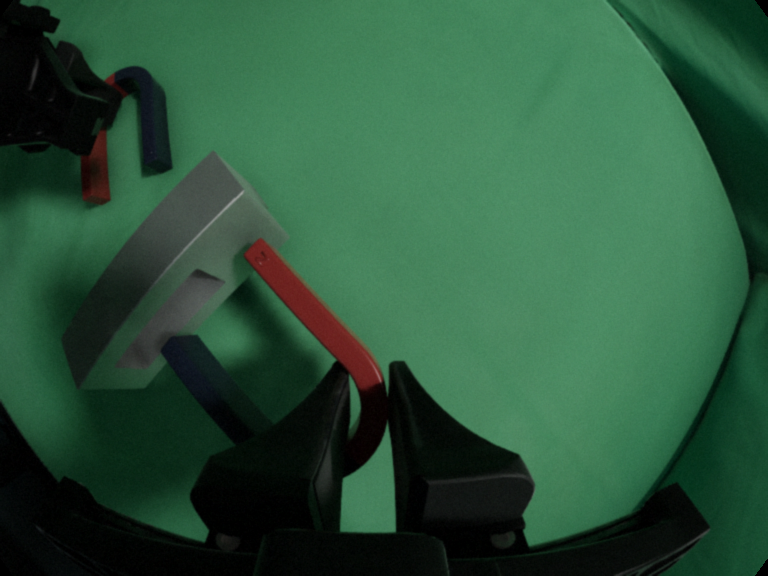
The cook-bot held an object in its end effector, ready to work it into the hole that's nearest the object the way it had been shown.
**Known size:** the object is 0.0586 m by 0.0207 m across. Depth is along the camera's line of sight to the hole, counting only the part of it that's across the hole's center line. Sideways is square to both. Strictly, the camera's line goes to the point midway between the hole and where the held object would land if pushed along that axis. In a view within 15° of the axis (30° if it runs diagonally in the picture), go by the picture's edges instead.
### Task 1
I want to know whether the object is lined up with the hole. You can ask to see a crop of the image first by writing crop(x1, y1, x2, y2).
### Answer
crop(40, 100, 480, 540)
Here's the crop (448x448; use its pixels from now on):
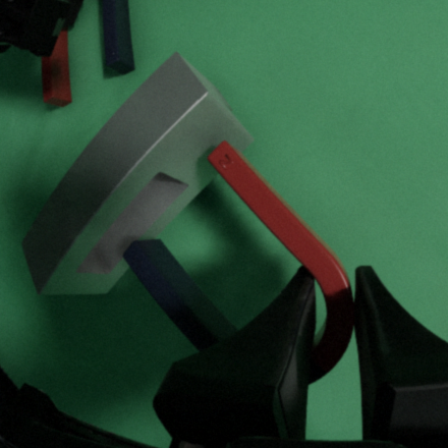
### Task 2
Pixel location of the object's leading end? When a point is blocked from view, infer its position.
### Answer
(179, 201)
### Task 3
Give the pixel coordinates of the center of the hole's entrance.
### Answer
(128, 229)
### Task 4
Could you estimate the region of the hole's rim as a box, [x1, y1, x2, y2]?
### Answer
[74, 170, 189, 273]
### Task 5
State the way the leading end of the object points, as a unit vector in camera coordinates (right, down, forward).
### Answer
[-0.70, -0.71, 0.05]
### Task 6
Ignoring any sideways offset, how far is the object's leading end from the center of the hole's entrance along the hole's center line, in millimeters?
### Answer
7.8 mm
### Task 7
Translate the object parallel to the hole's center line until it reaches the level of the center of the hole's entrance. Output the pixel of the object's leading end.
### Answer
(170, 186)
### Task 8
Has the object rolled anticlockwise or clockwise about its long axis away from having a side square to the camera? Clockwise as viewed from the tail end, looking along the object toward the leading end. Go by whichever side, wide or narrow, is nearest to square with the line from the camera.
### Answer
anticlockwise
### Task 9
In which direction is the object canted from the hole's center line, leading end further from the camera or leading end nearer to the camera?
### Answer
nearer
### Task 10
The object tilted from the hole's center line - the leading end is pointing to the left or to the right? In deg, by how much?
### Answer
left, 6.2°
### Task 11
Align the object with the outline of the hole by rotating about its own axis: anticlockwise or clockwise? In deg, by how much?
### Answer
anticlockwise, 0.4°
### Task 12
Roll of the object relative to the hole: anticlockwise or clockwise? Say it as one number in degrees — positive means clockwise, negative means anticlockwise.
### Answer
0.4
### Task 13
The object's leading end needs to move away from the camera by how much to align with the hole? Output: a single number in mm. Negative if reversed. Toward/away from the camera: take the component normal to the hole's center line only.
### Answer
10.7
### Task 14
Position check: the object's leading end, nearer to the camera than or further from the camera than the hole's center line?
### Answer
nearer
